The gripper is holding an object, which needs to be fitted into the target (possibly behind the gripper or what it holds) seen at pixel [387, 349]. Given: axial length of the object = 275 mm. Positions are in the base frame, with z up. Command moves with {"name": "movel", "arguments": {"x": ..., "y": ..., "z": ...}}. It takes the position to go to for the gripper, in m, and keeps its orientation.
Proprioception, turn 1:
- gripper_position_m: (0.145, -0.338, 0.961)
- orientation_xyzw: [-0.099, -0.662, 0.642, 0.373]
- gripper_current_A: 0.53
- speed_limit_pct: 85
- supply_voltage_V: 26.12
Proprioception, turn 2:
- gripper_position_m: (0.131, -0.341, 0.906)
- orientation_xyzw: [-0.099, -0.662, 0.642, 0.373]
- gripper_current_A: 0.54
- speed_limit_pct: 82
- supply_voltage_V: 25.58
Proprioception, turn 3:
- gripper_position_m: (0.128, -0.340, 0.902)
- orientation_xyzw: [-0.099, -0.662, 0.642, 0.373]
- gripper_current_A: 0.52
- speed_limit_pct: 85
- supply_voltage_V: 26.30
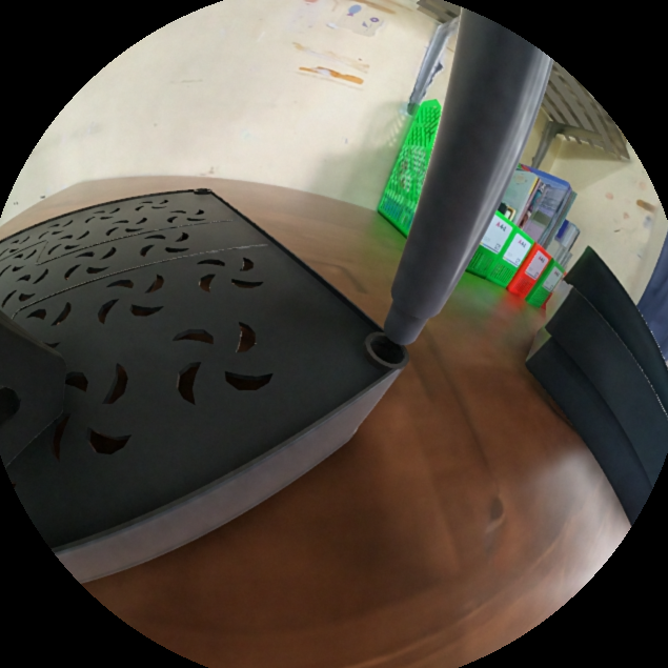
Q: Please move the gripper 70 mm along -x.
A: {"name": "movel", "arguments": {"x": 0.058, "y": -0.340, "z": 0.902}}
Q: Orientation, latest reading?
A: [-0.099, -0.662, 0.642, 0.373]
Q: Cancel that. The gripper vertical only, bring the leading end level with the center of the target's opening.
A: {"name": "movel", "arguments": {"x": 0.128, "y": -0.340, "z": 0.897}}
